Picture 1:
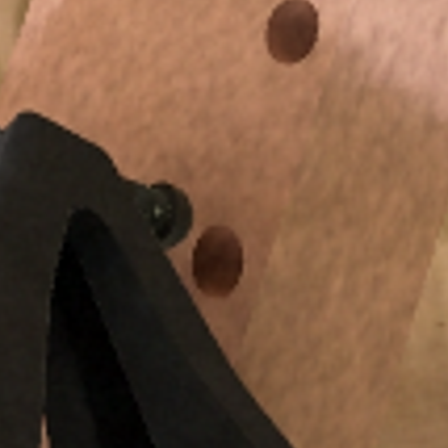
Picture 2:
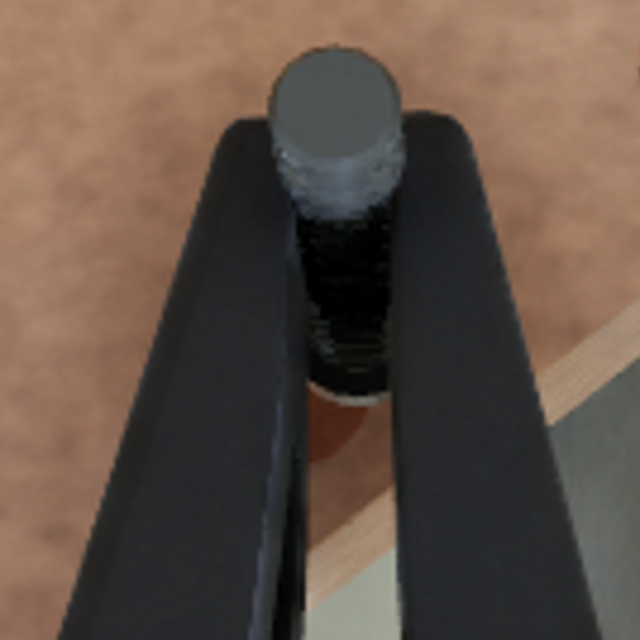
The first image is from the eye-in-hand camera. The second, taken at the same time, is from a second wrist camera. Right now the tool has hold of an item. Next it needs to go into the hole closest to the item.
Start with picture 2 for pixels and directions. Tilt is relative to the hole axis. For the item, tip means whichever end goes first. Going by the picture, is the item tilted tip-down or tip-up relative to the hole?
tip-down
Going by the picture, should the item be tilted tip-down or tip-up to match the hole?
tip-up
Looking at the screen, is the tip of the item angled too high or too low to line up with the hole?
Too low
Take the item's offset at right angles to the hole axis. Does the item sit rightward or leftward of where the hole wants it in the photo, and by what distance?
Rightward, 5.4 mm
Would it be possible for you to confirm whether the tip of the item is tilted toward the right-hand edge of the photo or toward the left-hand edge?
It is tilted toward the left-hand edge.
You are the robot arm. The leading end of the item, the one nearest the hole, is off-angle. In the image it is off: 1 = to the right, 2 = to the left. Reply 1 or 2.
2
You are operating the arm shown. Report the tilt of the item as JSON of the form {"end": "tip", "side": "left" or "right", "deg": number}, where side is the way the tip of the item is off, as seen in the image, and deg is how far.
{"end": "tip", "side": "left", "deg": 2.6}
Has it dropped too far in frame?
No
